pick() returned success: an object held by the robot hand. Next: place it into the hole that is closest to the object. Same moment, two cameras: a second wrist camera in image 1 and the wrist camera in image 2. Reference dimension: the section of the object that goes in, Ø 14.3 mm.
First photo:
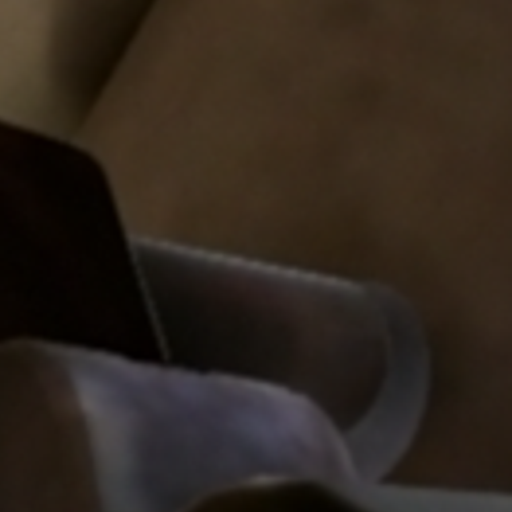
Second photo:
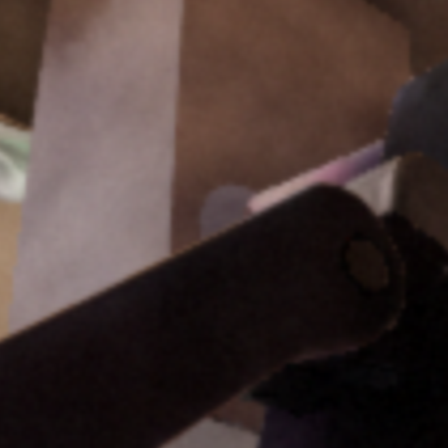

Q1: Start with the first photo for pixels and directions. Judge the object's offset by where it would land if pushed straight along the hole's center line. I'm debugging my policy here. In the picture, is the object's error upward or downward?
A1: Upward

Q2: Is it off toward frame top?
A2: Yes

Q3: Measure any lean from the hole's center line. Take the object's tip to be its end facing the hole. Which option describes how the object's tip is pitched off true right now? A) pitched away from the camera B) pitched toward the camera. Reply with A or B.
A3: A

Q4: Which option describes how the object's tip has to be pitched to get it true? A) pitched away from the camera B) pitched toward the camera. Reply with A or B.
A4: B

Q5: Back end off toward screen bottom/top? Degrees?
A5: Toward screen bottom, 5°

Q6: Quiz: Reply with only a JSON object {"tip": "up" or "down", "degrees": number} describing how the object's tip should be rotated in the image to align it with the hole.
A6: {"tip": "down", "degrees": 5}
